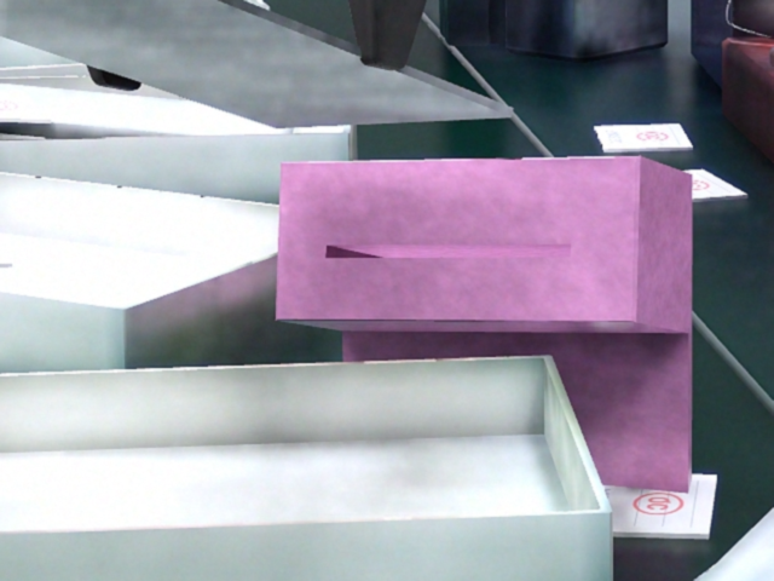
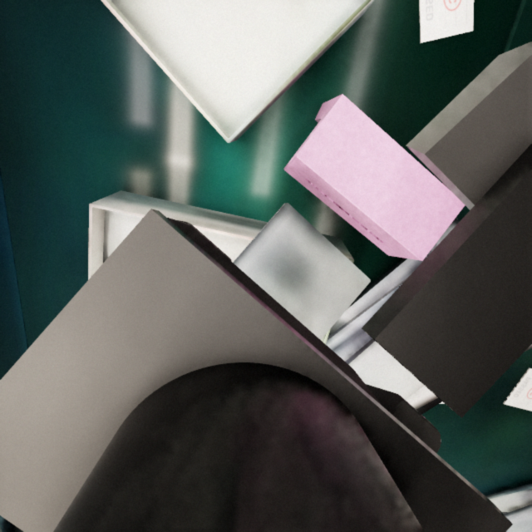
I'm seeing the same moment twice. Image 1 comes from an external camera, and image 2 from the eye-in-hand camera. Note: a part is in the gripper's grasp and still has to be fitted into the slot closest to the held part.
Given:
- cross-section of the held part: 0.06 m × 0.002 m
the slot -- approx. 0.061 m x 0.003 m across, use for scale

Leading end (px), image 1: (393, 119)
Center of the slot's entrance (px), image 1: (446, 251)
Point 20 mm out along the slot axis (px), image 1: (412, 243)
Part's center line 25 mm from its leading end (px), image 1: (341, 99)
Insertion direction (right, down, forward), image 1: [0.39, 0.07, 0.92]
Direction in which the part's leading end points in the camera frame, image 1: [0.46, 0.12, 0.88]
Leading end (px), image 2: (329, 241)
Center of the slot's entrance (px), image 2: (344, 211)
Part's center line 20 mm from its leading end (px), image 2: (303, 271)
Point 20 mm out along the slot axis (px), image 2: (324, 238)
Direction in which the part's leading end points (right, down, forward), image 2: [0.66, -0.75, 0.04]
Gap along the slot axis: 24.3 mm
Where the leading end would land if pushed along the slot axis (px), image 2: (358, 203)
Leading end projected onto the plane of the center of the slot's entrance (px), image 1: (434, 132)

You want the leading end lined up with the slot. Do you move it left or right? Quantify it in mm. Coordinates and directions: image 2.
3.3 mm left

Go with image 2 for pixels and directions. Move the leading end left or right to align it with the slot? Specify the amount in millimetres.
3.3 mm left

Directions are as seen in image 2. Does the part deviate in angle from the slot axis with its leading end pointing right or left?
Right

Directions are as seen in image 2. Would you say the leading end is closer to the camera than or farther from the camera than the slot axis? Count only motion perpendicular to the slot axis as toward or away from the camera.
Closer

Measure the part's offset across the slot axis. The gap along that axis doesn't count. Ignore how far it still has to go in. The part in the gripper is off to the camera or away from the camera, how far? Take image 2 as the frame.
To the camera, 27.7 mm.

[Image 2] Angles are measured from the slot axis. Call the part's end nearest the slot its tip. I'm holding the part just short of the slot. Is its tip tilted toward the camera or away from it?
Away from the camera.

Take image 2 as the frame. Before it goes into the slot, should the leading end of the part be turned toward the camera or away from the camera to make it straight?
toward

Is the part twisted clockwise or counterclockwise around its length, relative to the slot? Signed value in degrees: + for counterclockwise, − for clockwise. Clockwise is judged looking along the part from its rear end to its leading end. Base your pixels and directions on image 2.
+1

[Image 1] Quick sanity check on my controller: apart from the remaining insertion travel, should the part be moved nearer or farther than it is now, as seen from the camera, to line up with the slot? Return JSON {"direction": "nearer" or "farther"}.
{"direction": "nearer"}

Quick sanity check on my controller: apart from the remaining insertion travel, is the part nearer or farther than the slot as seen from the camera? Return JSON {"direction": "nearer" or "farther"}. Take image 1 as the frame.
{"direction": "farther"}
